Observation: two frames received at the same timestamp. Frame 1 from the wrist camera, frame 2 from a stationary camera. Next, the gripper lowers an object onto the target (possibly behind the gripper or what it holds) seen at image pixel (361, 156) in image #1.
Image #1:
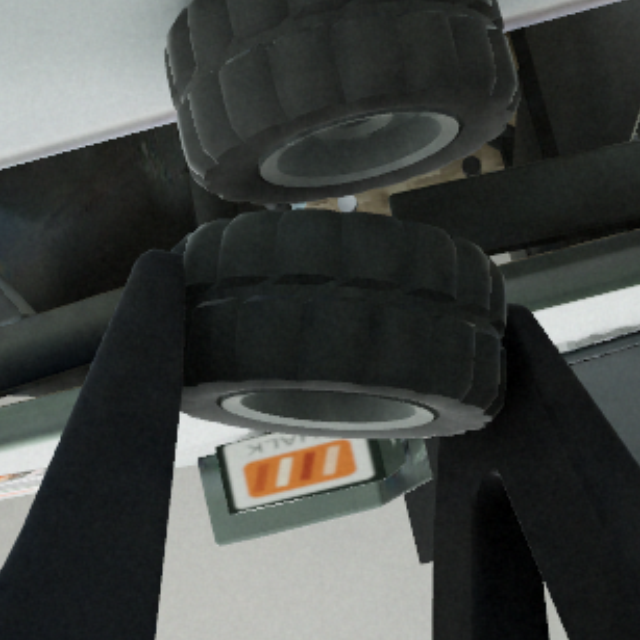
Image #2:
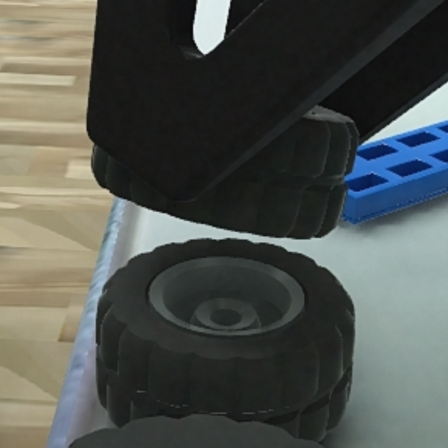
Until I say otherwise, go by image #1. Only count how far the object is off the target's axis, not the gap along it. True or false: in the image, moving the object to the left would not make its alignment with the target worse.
False
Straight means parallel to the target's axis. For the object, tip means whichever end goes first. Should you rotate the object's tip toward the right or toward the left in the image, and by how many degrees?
Toward the left, 16.3°
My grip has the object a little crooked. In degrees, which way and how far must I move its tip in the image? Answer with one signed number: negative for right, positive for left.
16.3°
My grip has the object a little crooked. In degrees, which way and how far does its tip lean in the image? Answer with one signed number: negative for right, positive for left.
-16.3°
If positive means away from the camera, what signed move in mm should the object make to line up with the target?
-2.7 mm
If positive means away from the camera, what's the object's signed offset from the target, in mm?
+2.7 mm
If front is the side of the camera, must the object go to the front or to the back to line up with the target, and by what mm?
To the front, 2.7 mm.
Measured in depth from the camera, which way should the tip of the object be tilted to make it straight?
Toward the camera
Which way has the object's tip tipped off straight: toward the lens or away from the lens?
Away from the lens, by 9.0°.
